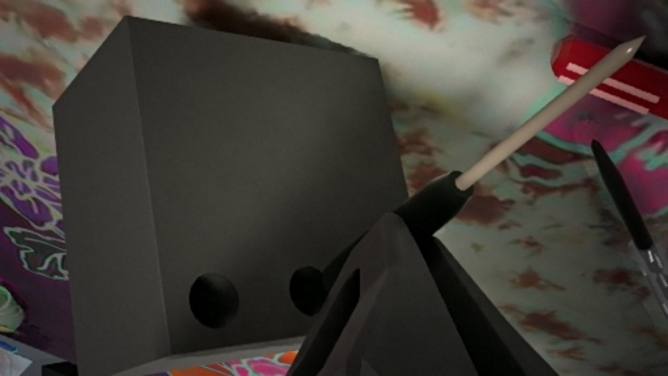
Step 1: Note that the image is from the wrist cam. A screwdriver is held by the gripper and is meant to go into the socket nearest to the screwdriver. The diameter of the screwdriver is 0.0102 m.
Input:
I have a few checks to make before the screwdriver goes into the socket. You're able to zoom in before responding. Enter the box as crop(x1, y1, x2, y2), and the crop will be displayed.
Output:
crop(220, 220, 360, 360)
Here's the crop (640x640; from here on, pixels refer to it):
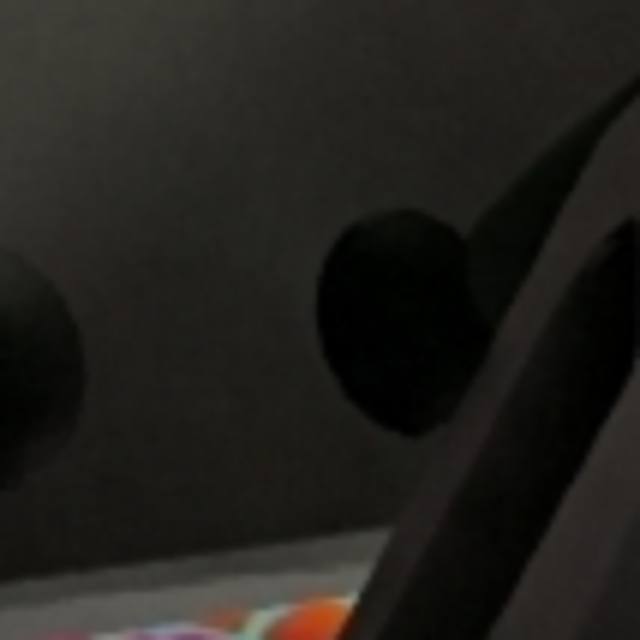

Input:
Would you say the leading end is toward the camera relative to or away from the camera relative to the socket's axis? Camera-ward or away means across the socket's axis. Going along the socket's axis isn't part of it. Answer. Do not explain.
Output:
Toward

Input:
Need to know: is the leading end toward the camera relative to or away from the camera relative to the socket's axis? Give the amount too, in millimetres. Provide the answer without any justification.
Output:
Toward, 1.7 mm

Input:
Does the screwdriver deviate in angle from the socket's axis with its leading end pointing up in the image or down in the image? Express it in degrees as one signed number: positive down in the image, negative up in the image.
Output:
12

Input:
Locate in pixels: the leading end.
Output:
(526, 295)

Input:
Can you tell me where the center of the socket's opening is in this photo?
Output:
(413, 322)

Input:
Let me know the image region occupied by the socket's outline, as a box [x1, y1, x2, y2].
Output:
[317, 208, 505, 438]

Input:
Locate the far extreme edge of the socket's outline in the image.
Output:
(499, 291)

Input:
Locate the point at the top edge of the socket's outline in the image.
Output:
(374, 210)

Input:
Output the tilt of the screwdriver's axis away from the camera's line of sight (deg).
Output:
38 deg

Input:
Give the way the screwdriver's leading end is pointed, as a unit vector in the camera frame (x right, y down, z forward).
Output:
[-0.48, 0.49, 0.73]

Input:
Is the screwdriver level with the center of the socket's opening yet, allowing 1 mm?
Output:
No

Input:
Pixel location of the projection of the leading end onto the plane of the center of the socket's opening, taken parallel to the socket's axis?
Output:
(393, 343)

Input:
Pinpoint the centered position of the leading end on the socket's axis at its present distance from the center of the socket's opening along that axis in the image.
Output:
(546, 274)
